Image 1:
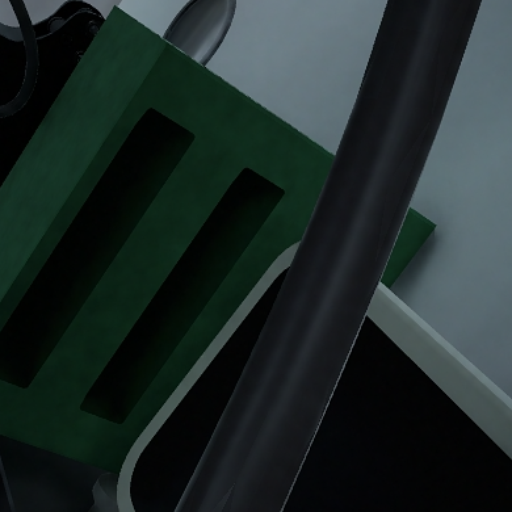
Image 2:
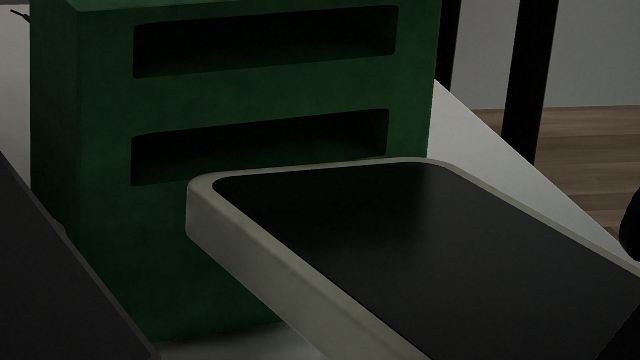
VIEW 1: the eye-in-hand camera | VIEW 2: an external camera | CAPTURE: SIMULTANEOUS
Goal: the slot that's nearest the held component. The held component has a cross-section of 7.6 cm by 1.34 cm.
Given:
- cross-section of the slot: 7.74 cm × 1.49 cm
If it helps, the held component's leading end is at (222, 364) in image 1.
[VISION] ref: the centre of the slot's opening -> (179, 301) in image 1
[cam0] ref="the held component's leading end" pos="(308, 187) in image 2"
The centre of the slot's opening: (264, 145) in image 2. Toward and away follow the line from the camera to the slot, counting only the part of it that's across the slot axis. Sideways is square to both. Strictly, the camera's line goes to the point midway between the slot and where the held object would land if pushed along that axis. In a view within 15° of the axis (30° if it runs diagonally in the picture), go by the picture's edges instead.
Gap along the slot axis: 29 mm
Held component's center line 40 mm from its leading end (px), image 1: (288, 471)
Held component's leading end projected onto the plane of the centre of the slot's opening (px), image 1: (179, 303)

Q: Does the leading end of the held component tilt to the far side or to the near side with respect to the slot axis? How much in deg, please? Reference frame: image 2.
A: Far side, 3°
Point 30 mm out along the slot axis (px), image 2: (311, 187)
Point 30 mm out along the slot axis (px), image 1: (223, 364)
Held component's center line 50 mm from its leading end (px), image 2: (402, 251)

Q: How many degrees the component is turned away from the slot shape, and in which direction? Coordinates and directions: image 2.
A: 2° clockwise

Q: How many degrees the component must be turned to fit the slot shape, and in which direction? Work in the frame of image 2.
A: 2° counterclockwise
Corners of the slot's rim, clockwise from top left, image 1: (244, 165), (286, 191), (121, 425), (76, 408)

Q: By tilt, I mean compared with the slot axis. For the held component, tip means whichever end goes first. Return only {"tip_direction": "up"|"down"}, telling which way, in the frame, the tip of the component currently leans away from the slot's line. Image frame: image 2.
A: {"tip_direction": "down"}

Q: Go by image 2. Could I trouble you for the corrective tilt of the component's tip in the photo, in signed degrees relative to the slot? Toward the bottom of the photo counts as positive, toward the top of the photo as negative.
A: -4°
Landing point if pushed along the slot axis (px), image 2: (262, 146)
